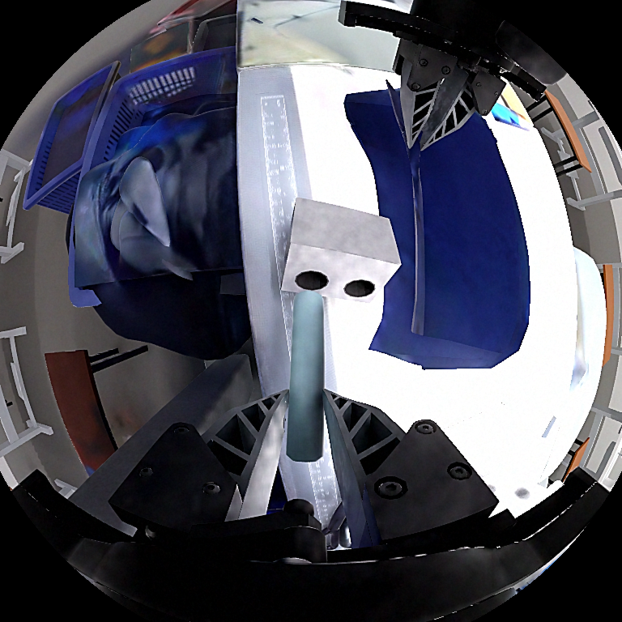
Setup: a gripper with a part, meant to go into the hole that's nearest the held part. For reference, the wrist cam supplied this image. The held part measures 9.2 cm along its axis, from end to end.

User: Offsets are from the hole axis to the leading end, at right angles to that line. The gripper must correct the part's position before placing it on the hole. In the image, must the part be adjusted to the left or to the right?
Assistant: To the right
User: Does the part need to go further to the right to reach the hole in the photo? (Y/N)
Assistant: Y
